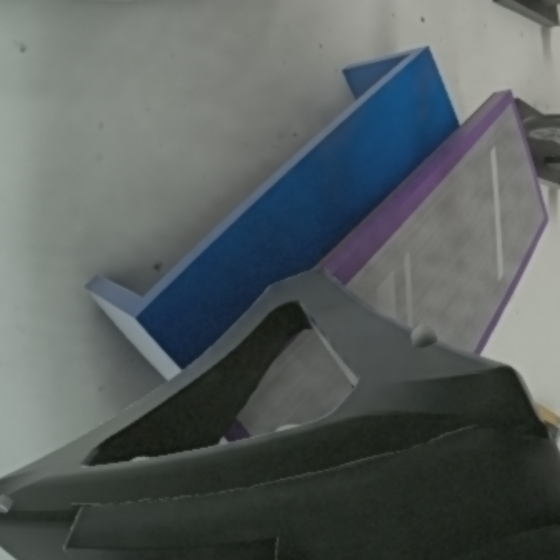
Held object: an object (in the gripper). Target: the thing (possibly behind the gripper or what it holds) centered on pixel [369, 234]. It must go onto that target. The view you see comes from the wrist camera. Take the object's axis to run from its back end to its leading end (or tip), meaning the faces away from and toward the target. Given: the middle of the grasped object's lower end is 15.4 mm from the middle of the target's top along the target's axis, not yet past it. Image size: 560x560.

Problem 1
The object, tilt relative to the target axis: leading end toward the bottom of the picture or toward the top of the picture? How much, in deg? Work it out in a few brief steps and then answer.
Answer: Leading end at [432, 276]
10 mm back along its center line: [457, 276]
If it were straight, that would be at [457, 278]
The difference has a component of 1.9 px toward the top of the picture
At about 3.01 px/mm, that's 1.9 / 3.01 = 0.6 mm
Its back end leans asin(0.6 / 10) = 3° that way, so its leading end points toward the bottom of the picture
Answer: down, 3°

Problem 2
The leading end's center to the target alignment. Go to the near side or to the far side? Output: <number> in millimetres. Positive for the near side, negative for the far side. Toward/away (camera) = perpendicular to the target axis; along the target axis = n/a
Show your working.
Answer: Leading end at [432, 276], target at [369, 234]
Gap along the axis ≈ 15.4 mm
Pushed straight on, it lands at [397, 272]
Its miss has a component of 30.4 px to the far side
Scale that way ≈ 1.83 px/mm
Offset = 30.4 / 1.83 = 16.6 mm
Answer: 16.6

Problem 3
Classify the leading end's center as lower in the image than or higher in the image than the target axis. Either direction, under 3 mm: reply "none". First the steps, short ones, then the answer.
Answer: Leading end at [432, 276], target at [369, 234]
Gap along the axis ≈ 15.4 mm
Pushed straight on, it lands at [397, 272]
Its miss has a component of 35.8 px toward the bottom of the picture
Scale that way ≈ 2.86 px/mm
Offset = 35.8 / 2.86 = 12.5 mm
Answer: lower

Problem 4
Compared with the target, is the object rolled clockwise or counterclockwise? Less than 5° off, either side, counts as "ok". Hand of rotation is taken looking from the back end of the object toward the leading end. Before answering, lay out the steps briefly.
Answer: Across its leading end, its midline runs from [396, 187] to [462, 348]
Matched to the target, that would run from [389, 195] to [466, 339]
So it's rolled about 7° clockwise
Answer: clockwise

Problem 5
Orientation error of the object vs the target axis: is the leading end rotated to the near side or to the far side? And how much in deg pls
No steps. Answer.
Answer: 0°
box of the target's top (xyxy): [133, 44, 484, 476]
